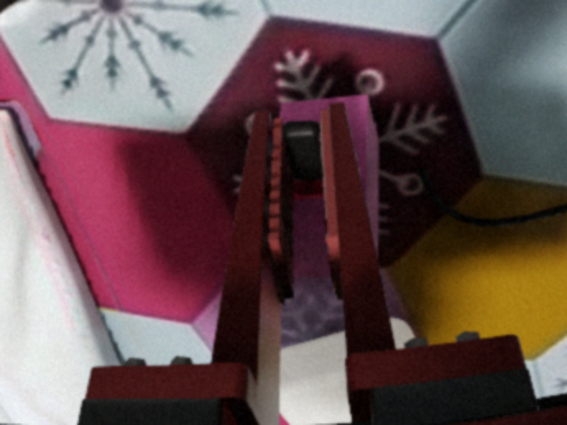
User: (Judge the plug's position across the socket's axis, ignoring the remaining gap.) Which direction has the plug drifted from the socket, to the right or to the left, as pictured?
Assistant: It has drifted to the left.

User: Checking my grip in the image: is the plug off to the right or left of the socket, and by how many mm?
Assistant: Left, 1.9 mm

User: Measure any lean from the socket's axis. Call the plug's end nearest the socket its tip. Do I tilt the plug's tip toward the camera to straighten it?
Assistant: No.

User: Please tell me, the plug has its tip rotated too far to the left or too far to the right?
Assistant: Too far to the left.

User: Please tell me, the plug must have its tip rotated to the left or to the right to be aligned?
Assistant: To the right.

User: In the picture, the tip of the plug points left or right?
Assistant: left
